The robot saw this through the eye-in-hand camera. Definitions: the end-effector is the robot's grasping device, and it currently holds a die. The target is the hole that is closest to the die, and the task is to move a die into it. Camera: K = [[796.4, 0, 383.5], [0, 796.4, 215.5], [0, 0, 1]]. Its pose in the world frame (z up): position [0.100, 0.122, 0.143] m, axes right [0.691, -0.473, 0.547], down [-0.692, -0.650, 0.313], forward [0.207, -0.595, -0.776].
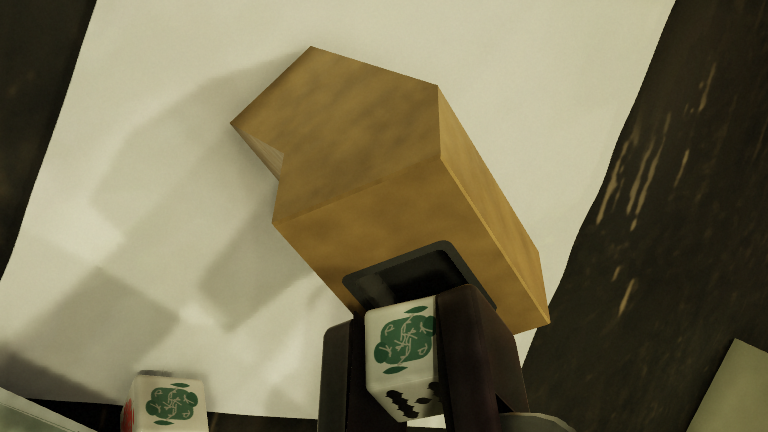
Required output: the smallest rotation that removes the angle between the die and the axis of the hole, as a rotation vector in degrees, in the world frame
[-7, 1, -6]
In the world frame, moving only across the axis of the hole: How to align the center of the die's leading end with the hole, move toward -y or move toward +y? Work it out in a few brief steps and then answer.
Move to the right ≈ 0.5 mm, along [0.69, -0.44, 0.58]
Move away from the viewer ≈ 2.1 mm, along [-0.34, -0.90, -0.28]
y: 0.5 × -0.44 + 2.1 × -0.9 = -2.1 mm
Answer: -y
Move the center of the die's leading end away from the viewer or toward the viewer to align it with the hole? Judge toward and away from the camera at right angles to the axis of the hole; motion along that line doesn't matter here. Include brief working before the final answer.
Leading end at [418, 320], hole at [420, 295]
Gap along the axis ≈ 8.0 mm
Pushed straight in, it lands at [417, 287]
Its miss has a component of 7.2 px toward the viewer
Scale that way ≈ 3.42 px/mm
Offset = 7.2 / 3.42 = 2.1 mm
Answer: away
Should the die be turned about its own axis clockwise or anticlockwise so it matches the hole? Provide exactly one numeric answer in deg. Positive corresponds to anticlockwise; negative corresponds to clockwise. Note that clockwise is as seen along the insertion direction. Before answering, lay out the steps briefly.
Across its leading end, its midline runs from [378, 328] to [459, 310]
Matched to the hole, that would run from [380, 331] to [457, 307]
So it's rolled about 9° clockwise
Answer: +9
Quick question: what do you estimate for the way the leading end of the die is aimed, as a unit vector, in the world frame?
[0.65, 0.16, -0.74]
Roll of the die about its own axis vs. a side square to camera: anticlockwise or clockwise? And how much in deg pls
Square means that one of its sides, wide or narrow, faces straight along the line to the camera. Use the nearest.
anticlockwise, 16°
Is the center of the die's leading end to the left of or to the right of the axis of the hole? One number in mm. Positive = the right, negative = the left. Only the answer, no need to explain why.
-0.5
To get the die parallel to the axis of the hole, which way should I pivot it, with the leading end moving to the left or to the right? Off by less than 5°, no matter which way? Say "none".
none
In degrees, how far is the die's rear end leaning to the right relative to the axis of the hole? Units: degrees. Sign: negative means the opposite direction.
+3
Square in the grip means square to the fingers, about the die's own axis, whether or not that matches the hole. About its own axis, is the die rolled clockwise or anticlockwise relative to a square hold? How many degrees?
clockwise, 9°
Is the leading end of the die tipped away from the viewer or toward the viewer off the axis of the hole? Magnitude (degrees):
toward, 9°
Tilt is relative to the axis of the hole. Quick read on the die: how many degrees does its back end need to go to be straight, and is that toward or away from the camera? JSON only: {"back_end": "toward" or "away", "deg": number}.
{"back_end": "toward", "deg": 9}
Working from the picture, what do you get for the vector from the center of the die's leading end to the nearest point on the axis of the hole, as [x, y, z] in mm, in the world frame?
[-0.4, -2.1, -0.3]
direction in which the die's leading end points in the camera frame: [-0.04, -0.79, 0.61]
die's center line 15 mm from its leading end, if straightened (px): [418, 387]
